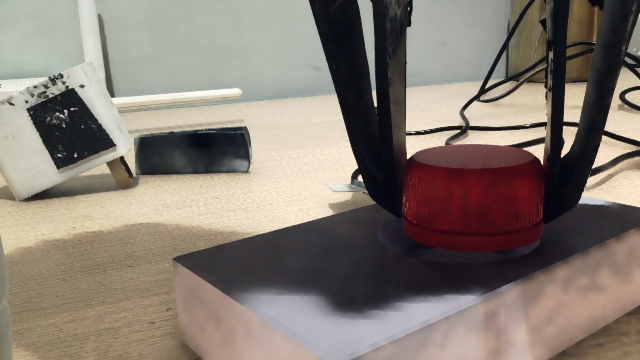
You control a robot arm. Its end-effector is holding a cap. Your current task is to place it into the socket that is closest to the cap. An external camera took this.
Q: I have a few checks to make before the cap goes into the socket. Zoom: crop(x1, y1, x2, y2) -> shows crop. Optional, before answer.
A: crop(330, 40, 640, 350)
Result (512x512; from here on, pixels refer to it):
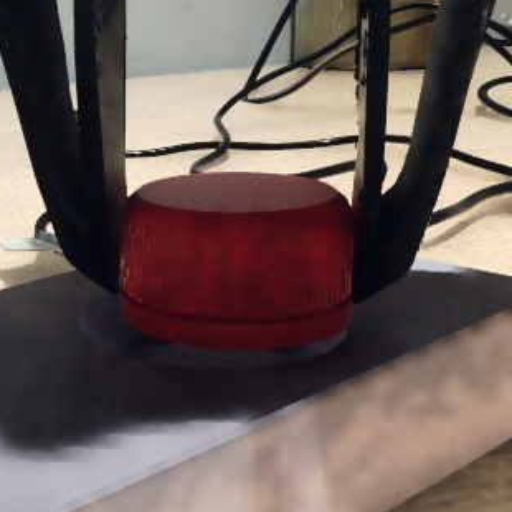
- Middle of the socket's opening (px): [208, 319]
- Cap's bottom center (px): [233, 310]
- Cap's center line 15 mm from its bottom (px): [234, 204]
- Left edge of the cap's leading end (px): [121, 307]
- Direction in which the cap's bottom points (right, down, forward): [0.05, 0.97, 0.24]
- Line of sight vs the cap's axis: 71 degrees
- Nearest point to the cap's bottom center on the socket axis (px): [208, 309]
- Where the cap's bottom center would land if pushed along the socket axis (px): [233, 320]
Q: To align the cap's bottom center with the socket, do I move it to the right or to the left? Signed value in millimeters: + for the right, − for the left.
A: -3
